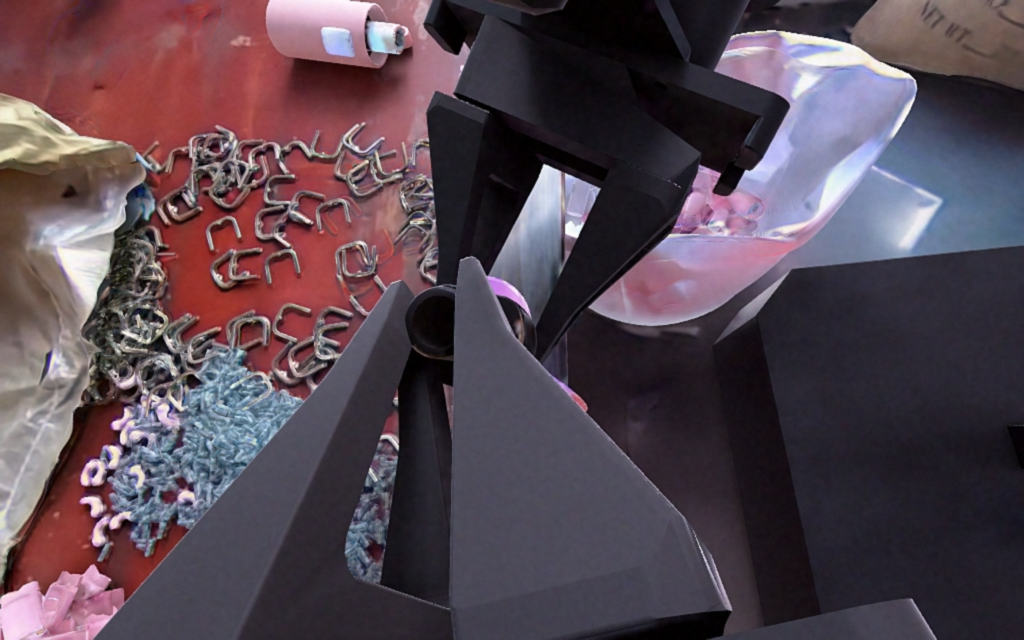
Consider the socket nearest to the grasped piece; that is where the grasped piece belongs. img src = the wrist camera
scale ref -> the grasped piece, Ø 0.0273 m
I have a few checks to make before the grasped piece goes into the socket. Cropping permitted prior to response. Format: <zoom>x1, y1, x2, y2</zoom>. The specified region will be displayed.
<zoom>340, 190, 600, 450</zoom>
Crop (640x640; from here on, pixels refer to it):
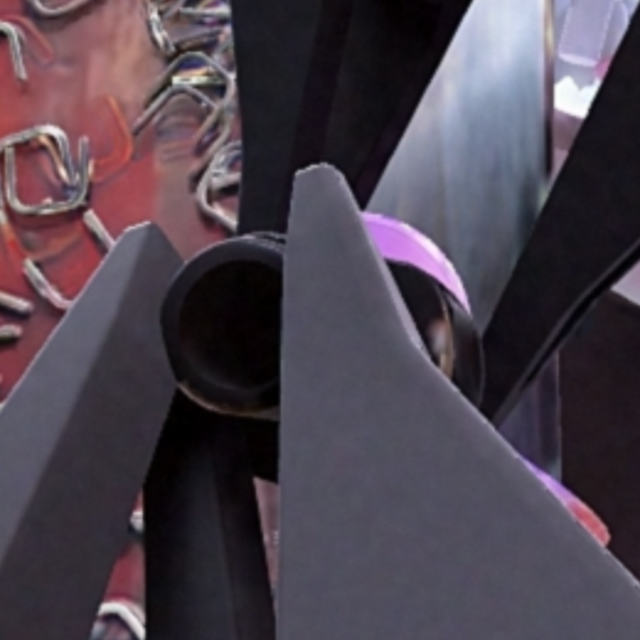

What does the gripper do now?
Tilt the grasped piece's top 4° to the right and 8° toward the top of the picture, pivoting on its lower end. Move the grasped piece 4 mm to the left and 7 mm toward the top of the picture. Then slide it straight in.
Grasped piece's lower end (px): (375, 372)
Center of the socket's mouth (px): (349, 326)
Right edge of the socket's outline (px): (457, 323)
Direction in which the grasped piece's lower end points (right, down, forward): [0.17, 0.12, 0.98]
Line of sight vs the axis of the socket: 18°
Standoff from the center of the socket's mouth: 4 mm
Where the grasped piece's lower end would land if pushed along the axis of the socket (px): (380, 379)
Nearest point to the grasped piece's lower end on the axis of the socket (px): (343, 318)
